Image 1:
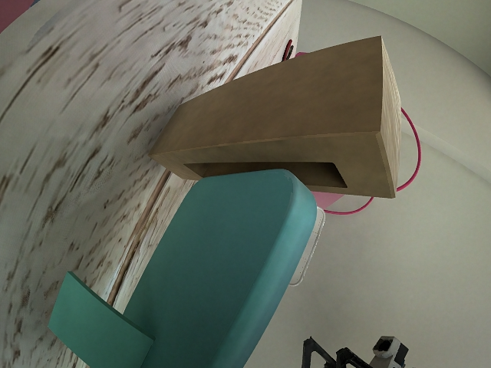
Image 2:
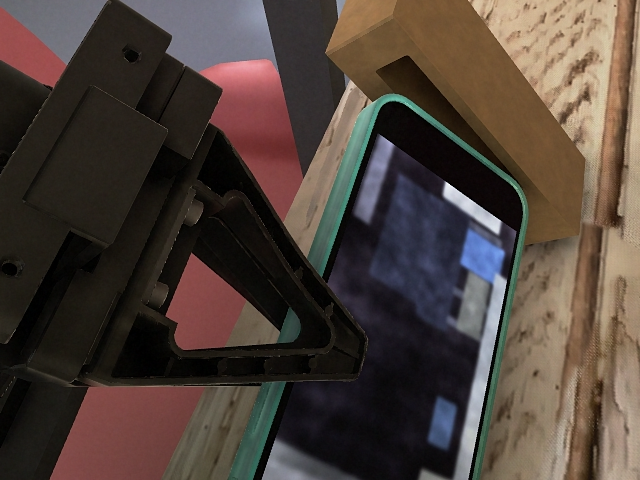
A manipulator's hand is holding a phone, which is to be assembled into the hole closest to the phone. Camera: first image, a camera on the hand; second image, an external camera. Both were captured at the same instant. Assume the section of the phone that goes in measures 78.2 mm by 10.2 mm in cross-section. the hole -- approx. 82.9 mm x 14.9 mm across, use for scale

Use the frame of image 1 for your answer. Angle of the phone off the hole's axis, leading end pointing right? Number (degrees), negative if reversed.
+3.8
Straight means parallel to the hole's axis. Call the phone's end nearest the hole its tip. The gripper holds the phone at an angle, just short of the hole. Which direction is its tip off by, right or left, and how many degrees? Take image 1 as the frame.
Right, 3.8 degrees
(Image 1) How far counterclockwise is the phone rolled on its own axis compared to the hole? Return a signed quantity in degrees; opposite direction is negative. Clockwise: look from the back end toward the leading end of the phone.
+11.0
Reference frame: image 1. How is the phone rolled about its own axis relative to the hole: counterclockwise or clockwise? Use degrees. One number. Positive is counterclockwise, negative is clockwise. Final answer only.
+11.0
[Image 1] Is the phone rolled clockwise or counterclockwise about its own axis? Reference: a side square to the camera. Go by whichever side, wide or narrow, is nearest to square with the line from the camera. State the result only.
clockwise
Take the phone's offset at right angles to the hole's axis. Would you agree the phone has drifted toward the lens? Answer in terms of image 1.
Yes
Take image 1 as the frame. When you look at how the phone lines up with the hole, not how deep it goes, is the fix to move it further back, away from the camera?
Yes
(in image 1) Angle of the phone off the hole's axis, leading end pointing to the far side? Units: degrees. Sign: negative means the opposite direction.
+1.3
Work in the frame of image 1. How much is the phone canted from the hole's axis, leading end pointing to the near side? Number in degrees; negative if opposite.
-1.3
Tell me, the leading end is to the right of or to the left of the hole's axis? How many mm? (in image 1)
right, 0.3 mm
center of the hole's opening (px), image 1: [243, 172]
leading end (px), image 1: [240, 180]
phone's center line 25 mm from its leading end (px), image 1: [210, 236]
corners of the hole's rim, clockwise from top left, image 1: [182, 163], [333, 161], [348, 188], [201, 177]
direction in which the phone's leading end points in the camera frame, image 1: [0.44, -0.84, 0.32]
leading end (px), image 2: [454, 144]
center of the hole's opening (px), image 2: [457, 137]
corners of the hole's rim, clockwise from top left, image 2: [374, 71], [407, 54], [530, 195], [497, 203]
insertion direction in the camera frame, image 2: [0.28, -0.83, 0.48]
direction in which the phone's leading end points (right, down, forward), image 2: [0.30, -0.86, 0.42]
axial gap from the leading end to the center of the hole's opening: 3.9 mm
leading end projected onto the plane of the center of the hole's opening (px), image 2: [455, 136]
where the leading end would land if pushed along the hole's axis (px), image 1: [244, 171]
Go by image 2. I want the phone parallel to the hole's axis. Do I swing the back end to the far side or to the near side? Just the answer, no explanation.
near side
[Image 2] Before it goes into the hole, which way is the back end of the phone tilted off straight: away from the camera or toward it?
The back end is tilted 3.6° away from the camera.
